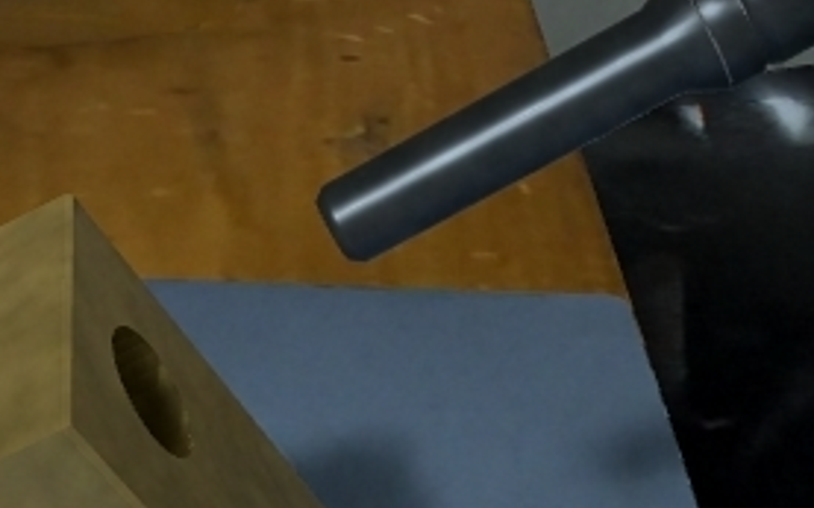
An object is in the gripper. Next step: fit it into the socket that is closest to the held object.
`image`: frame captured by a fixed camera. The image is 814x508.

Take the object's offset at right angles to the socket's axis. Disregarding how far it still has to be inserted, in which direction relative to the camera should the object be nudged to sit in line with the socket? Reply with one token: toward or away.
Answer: toward
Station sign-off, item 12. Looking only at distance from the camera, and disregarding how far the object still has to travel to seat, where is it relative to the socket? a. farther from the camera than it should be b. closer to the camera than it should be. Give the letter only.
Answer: a
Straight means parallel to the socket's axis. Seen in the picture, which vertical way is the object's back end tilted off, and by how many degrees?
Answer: Up, 2.5°
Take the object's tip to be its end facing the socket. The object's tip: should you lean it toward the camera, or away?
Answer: away
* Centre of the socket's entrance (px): (153, 391)
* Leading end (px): (332, 230)
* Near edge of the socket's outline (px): (131, 404)
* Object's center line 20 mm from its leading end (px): (568, 102)
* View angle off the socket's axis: 71.6 deg
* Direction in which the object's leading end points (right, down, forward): [-0.88, 0.48, -0.02]
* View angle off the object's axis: 84.5 deg
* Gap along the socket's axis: 17.2 mm
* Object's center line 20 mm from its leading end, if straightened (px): (573, 112)
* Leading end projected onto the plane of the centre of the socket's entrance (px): (130, 330)
